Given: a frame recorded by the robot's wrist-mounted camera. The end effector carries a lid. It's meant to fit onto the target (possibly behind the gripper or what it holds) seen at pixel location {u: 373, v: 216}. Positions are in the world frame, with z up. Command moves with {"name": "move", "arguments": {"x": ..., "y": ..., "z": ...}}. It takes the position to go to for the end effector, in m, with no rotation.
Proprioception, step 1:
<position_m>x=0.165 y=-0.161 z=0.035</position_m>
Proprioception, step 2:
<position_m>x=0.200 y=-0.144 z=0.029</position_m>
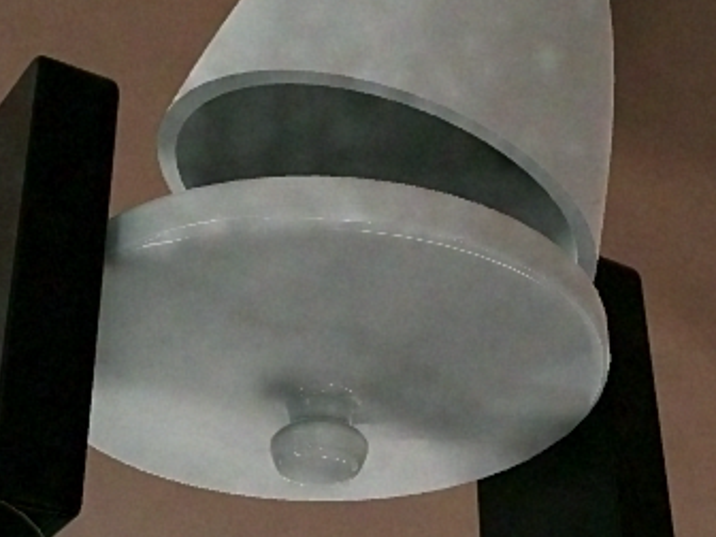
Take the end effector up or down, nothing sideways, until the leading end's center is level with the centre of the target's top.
{"name": "move", "arguments": {"x": 0.200, "y": -0.144, "z": 0.015}}
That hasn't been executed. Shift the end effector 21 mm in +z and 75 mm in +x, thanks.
{"name": "move", "arguments": {"x": 0.275, "y": -0.144, "z": 0.050}}
